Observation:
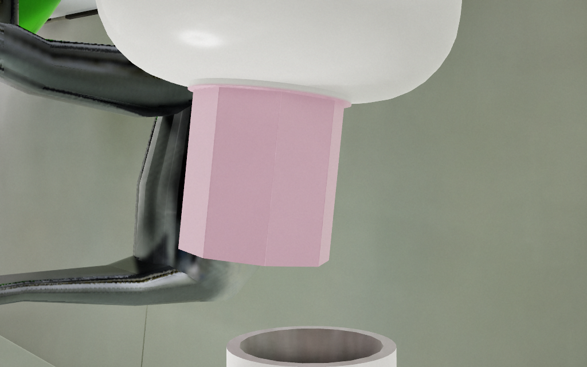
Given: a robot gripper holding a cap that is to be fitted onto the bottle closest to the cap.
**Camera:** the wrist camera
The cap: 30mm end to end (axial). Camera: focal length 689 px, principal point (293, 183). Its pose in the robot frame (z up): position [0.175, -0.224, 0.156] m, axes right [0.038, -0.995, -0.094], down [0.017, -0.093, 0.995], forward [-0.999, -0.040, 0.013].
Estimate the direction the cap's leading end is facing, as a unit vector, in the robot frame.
[-0.01, 0.10, -1.00]
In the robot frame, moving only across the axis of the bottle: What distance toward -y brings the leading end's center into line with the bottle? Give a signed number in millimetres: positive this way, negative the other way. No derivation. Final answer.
-8.9
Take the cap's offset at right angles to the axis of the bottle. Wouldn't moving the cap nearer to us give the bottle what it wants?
Yes
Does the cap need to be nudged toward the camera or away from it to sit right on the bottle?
Toward it
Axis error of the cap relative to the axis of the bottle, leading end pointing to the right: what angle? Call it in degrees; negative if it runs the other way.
-5.7
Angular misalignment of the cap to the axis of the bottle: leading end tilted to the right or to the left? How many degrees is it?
5.7° left
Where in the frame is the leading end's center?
(311, 344)
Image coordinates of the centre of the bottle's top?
(255, 255)
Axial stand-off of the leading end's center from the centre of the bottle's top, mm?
13.1 mm
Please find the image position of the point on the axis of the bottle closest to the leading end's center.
(245, 360)
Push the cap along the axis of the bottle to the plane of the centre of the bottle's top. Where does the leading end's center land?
(319, 251)
